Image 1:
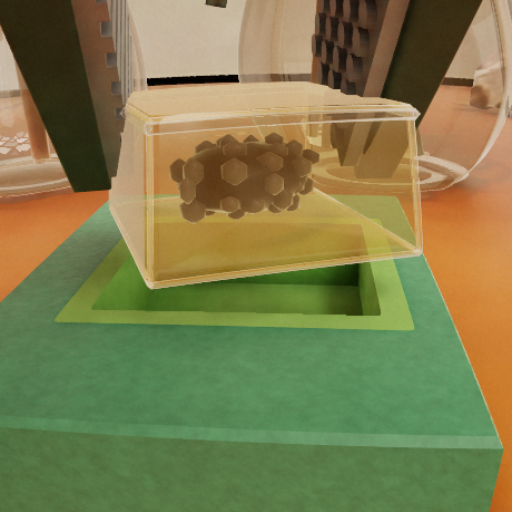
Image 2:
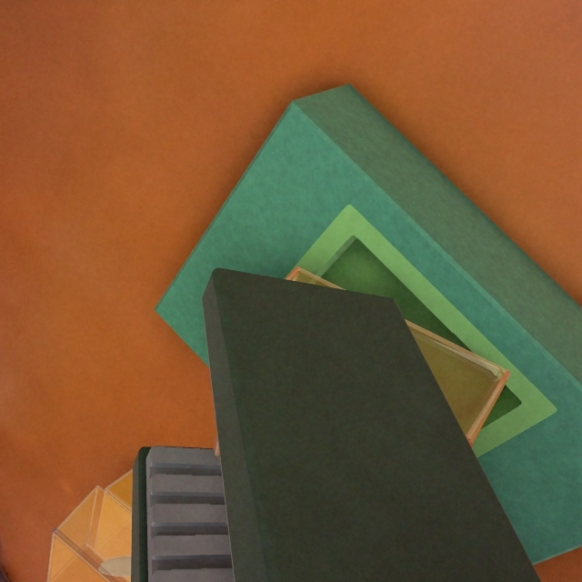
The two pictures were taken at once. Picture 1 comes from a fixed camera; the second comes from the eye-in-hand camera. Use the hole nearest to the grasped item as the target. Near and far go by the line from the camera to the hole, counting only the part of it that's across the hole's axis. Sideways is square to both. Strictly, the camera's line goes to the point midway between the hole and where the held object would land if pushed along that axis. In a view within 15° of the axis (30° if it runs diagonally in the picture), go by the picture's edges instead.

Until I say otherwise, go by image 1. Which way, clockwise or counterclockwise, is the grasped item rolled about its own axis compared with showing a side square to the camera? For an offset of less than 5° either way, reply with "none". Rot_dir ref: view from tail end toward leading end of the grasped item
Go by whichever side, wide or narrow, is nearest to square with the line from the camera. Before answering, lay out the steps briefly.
Across its leading end, its midline runs from (124, 242) to (359, 216)
Square to the camera, that would run from (124, 231) to (370, 226)
So it's rolled about 17° counterclockwise
=> Counterclockwise
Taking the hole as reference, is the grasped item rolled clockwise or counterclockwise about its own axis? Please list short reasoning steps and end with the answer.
Across its leading end, its midline runs from (124, 242) to (359, 216)
Matched to the hole, that would run from (127, 228) to (372, 230)
So it's rolled about 23° counterclockwise
=> Counterclockwise
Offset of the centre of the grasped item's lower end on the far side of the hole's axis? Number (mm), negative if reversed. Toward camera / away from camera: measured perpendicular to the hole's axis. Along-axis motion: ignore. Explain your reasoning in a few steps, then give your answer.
Image 1: leading end at (247, 228), hole at (246, 259)
Image 2: leading end at (367, 393), hole at (370, 372)
Let g be the gap along the axis, d the offset away from image 1's camera, and s the offset to the right in image 1
s ≈ 0.2 mm
In image 1 it looks 3.7 mm out along the axis: 0.94 g + 0.33 d = 3.7
In image 2 it looks 1.5 mm across the axis (right is positive): -1.0 d + 0.06 s = 1.5
Solving: g = 4.5 mm, d = -1.5 mm
=> -1.5
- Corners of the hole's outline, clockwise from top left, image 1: (154, 222), (361, 224), (381, 316), (89, 309)
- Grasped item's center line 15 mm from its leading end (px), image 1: (243, 101)
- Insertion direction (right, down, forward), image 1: [0.06, 0.90, 0.44]
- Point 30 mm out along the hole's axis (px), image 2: (266, 503)
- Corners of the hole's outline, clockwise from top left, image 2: (352, 233), (523, 403), (385, 488), (249, 347)
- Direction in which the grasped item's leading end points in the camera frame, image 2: [0.49, -0.39, 0.77]
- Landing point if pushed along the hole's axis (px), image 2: (378, 378)
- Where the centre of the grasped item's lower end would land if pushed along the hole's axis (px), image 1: (248, 263)
